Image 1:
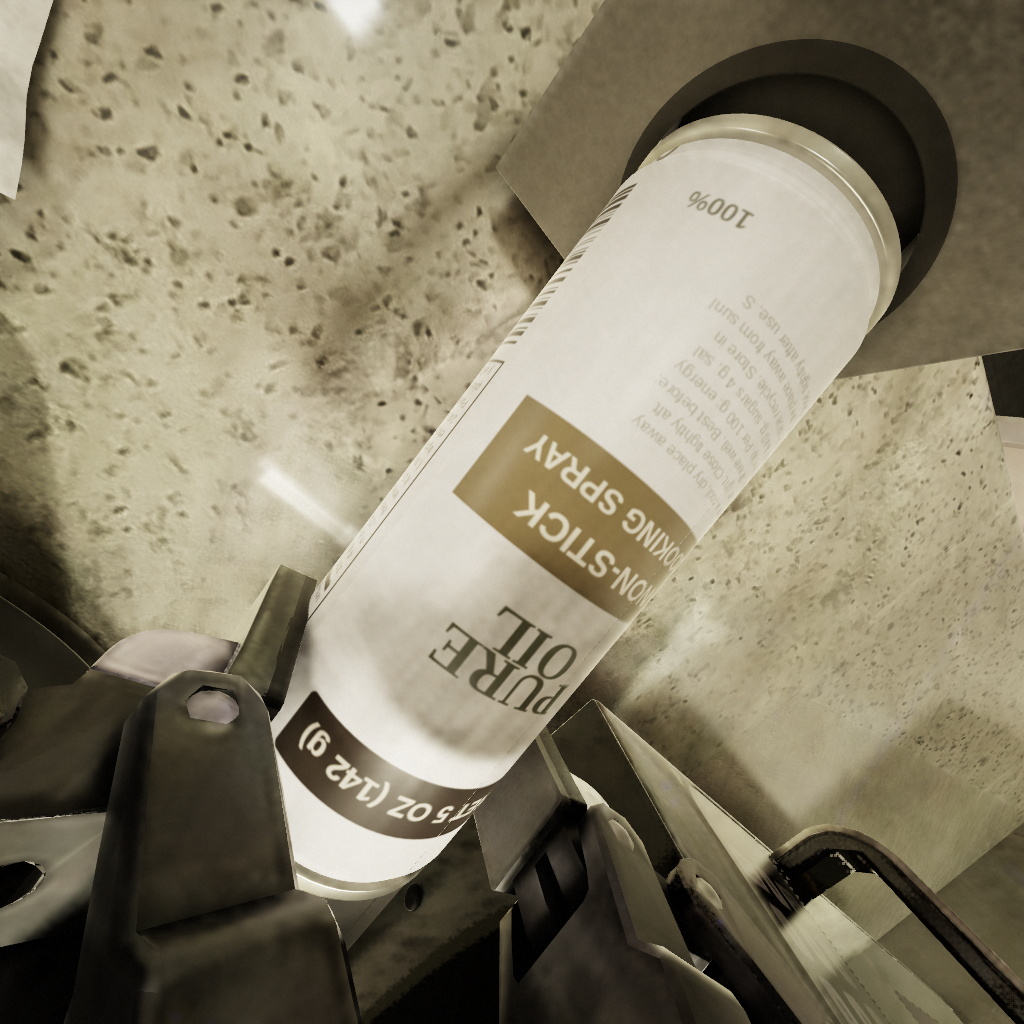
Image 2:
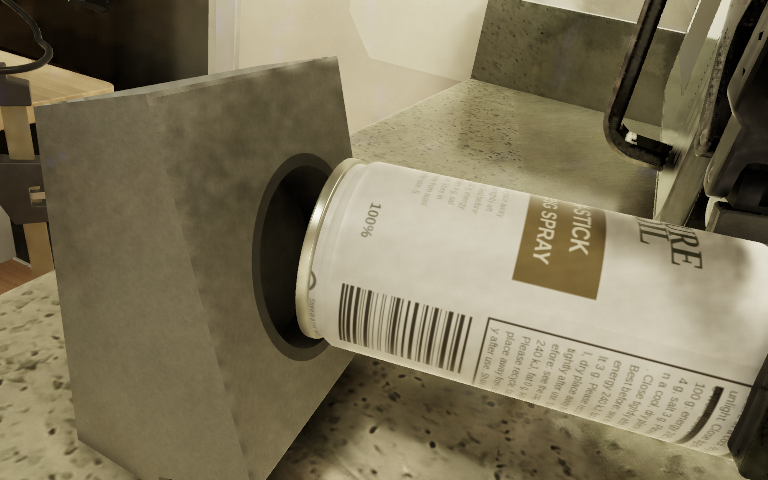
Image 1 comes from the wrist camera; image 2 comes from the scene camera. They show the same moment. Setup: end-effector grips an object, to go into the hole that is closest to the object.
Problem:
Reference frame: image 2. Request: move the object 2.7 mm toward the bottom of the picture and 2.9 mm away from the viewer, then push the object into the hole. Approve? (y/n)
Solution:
No. Swing the object's rear end 13° toward the top of the picture and 10° toward the viewer, pivoting on its leading end. Then make that move, and guide it straight in.
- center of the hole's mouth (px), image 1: [747, 246]
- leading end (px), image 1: [742, 259]
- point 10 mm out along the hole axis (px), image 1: [724, 280]
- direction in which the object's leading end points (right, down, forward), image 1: [0.62, -0.78, -0.07]
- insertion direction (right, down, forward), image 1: [0.56, -0.80, 0.21]
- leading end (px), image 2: [333, 247]
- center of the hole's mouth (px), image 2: [311, 256]
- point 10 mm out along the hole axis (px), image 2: [342, 257]
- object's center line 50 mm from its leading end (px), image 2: [510, 291]
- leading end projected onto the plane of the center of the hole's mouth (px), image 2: [307, 247]
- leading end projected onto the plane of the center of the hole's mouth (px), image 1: [761, 230]
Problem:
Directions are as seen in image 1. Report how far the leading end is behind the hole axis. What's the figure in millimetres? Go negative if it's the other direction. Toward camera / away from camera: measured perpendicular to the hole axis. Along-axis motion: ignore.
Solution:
-3.9
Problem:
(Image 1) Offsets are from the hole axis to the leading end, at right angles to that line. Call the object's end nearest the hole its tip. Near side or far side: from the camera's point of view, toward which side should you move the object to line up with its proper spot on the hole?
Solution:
Far side
